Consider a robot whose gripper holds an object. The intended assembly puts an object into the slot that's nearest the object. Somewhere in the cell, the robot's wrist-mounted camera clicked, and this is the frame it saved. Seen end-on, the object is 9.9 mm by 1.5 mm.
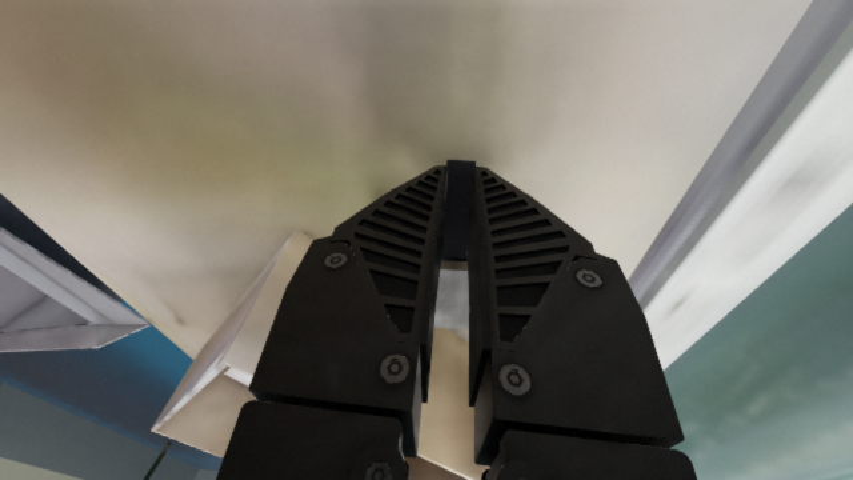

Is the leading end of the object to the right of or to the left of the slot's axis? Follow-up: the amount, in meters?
0.000 m
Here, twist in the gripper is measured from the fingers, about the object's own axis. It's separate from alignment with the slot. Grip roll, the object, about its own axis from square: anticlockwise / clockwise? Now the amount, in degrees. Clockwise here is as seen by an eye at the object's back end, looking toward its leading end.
9° clockwise
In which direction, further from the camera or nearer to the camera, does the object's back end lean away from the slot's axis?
further
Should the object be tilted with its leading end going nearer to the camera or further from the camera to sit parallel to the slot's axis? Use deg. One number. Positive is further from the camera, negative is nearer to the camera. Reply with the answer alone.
+15
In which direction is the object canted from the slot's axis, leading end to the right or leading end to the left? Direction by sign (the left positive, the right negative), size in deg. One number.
+1
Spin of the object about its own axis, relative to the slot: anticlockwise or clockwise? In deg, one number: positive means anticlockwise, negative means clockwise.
-11
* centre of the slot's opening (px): [453, 258]
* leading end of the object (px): [454, 256]
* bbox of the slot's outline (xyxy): [440, 255, 467, 261]
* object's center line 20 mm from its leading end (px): [457, 209]
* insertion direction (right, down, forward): [0.02, 0.77, 0.64]
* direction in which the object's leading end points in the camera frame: [-0.02, 0.90, 0.43]
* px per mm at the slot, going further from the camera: 1.7
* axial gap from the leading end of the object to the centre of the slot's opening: 0.001 m
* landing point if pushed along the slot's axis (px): [454, 259]
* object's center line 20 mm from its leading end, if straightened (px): [457, 215]
